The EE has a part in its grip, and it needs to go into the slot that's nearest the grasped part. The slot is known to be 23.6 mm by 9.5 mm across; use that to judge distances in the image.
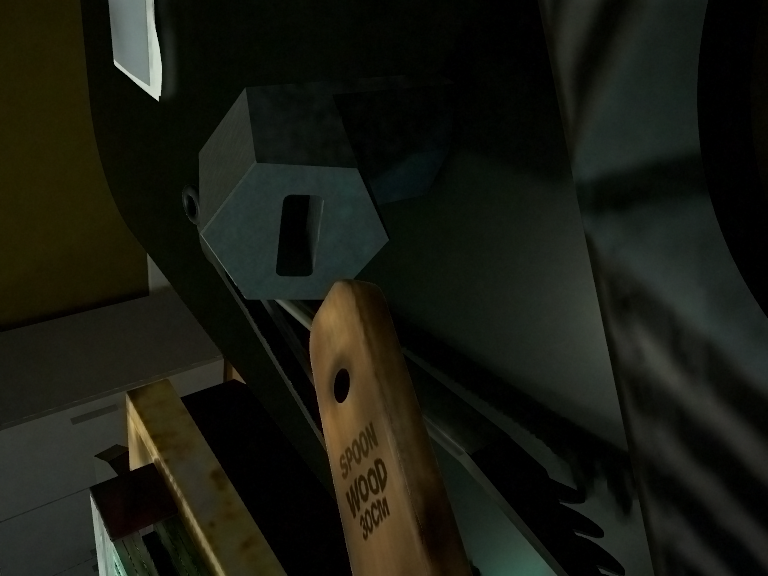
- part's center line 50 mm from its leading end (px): [399, 540]
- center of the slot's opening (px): [299, 237]
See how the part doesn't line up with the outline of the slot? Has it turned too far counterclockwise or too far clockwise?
clockwise
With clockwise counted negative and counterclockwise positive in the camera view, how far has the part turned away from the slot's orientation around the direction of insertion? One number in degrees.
-15°
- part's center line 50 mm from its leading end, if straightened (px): [394, 521]
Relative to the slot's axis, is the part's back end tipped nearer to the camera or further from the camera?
further
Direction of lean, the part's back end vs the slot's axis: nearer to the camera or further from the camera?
further
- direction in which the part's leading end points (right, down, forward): [-0.23, -0.72, 0.65]
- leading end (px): [338, 298]
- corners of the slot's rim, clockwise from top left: [283, 194], [325, 195], [313, 276], [275, 276]
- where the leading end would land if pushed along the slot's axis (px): [318, 216]
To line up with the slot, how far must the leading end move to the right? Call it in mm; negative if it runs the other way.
-5.5
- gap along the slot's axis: 29.9 mm
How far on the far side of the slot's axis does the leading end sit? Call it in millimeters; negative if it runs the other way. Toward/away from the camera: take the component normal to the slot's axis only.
-4.9
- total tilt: 7°
